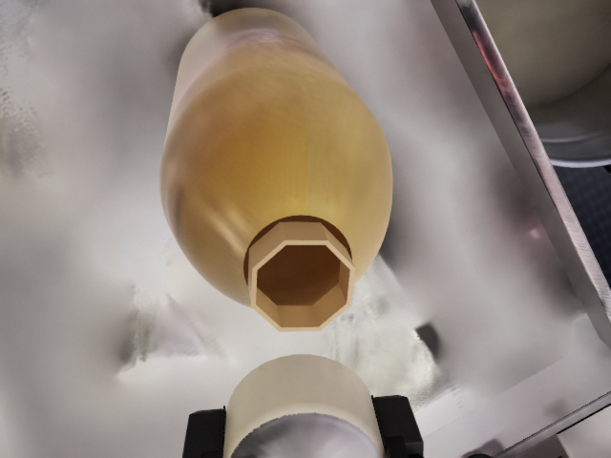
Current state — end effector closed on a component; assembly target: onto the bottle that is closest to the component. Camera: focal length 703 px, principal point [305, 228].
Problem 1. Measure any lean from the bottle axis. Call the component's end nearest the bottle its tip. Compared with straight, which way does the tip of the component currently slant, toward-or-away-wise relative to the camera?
Away from the camera
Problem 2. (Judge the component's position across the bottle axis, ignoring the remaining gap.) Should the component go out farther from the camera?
No
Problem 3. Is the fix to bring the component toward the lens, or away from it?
Toward the lens, 16 mm.
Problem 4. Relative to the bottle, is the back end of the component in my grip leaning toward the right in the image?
No
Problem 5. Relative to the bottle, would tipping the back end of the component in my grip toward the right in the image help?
Yes
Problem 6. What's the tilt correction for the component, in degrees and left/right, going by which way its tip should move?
4° left
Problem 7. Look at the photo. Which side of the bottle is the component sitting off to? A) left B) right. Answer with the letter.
A
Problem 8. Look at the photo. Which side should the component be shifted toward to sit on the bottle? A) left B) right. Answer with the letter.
B
